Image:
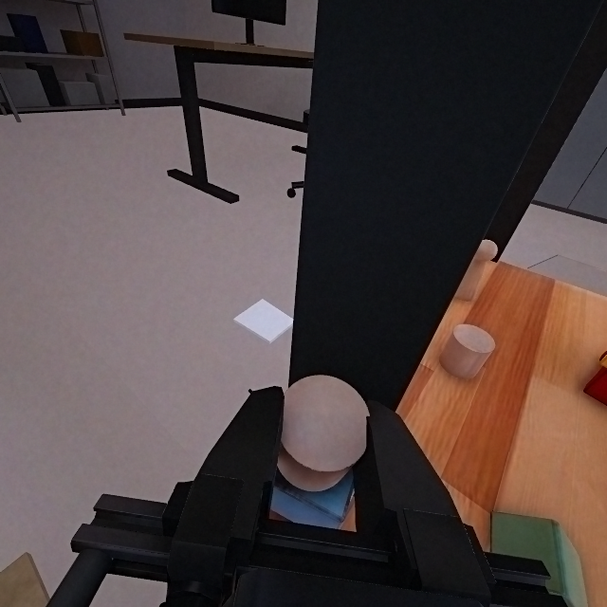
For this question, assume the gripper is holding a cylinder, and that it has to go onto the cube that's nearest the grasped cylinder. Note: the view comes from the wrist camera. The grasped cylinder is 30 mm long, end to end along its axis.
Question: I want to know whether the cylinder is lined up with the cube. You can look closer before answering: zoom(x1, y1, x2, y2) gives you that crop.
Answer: zoom(220, 350, 420, 550)
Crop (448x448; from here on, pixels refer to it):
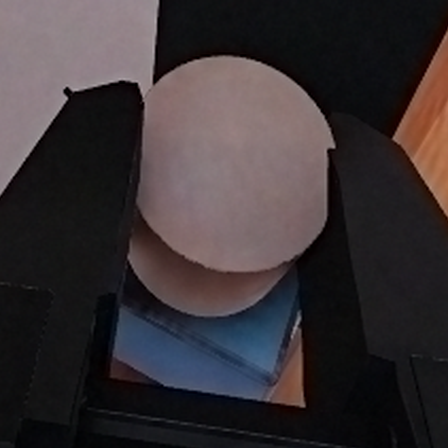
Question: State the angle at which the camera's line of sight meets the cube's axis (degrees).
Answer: 24°
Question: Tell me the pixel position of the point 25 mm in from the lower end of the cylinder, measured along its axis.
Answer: (228, 165)
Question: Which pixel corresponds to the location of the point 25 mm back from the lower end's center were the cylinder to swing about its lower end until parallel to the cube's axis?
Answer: (223, 135)
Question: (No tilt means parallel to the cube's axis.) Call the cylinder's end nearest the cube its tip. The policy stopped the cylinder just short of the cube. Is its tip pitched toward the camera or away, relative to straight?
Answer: Its tip is pitched away from the camera.
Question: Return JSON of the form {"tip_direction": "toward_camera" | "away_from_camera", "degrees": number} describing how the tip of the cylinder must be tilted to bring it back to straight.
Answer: {"tip_direction": "toward_camera", "degrees": 9}
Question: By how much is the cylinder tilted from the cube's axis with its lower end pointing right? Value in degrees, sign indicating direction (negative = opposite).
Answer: -4
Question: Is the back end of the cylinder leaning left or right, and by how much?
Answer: Right, 4°
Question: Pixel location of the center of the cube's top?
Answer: (223, 253)
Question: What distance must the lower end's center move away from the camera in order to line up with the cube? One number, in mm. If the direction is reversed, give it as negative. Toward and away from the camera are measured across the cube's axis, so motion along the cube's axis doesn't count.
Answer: -0.4
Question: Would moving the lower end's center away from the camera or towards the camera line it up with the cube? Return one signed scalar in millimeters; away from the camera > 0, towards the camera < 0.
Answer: -0.4
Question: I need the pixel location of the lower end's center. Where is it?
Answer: (207, 216)
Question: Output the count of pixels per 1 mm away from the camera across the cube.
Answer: 5.8
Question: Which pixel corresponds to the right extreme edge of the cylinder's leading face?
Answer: (291, 244)
